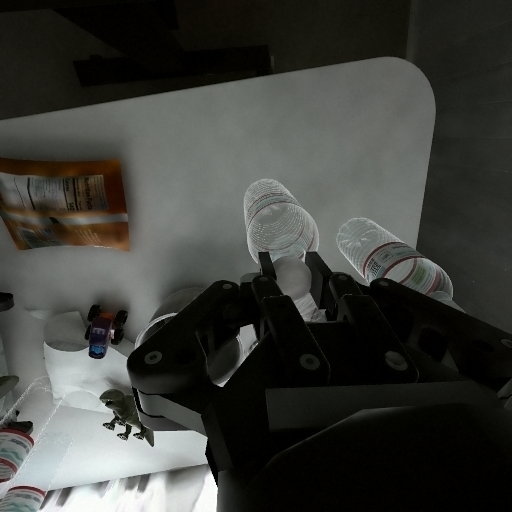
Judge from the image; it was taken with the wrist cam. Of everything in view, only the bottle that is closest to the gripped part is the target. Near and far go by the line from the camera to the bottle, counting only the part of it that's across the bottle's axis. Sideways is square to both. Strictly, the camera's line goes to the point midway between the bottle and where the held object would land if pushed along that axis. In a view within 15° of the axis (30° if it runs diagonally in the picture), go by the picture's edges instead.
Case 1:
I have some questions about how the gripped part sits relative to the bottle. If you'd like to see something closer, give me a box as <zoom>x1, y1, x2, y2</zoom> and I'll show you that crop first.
<zoom>240, 220, 340, 320</zoom>
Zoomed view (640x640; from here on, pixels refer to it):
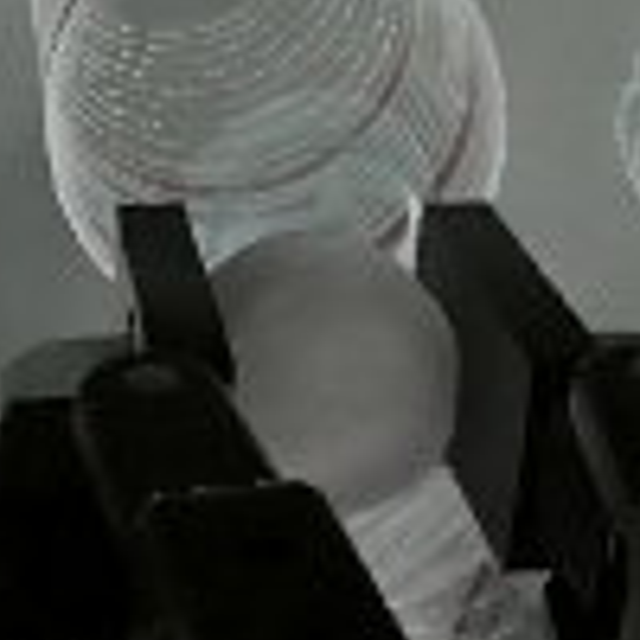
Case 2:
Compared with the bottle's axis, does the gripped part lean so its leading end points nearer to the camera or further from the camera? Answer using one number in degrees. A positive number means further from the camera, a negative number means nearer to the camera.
11
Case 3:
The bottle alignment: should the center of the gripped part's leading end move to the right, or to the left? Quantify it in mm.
6 mm right
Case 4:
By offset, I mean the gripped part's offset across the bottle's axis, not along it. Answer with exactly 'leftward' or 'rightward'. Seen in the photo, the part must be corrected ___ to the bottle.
rightward
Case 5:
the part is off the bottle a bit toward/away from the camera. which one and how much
toward, 3 mm
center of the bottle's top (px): [324, 244]
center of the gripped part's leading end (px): [306, 359]
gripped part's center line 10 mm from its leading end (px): [327, 392]
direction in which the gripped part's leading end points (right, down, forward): [-0.07, -0.24, 0.97]
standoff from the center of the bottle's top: 27 mm
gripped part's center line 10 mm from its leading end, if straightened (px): [326, 412]
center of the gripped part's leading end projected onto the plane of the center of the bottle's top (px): [264, 242]
